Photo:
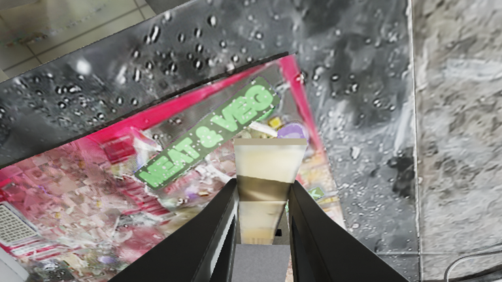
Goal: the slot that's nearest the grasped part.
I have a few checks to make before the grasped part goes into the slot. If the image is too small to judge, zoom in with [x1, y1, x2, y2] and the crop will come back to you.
[180, 92, 370, 282]
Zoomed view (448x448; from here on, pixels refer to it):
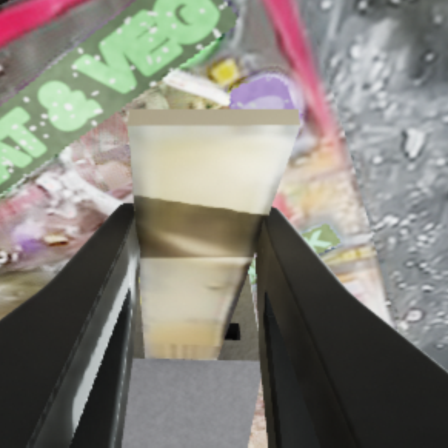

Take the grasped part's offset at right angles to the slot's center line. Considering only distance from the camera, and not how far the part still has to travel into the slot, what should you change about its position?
Move it farther from the camera

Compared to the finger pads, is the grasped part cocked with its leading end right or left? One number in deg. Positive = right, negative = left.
-2.3

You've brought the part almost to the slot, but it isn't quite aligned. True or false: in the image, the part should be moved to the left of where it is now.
False

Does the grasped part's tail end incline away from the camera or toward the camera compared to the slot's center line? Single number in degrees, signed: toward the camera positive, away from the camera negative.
+24.8

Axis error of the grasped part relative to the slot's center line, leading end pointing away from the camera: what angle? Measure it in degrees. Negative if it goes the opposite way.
+24.8
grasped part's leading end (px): x=181, y=354
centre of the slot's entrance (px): x=200, y=330
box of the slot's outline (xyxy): [160, 321, 241, 340]
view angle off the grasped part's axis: 13.0°
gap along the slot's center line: 0.0017 m
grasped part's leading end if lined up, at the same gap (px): x=200, y=327
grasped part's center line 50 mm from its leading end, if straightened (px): x=191, y=229
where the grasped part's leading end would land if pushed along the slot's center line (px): x=180, y=358
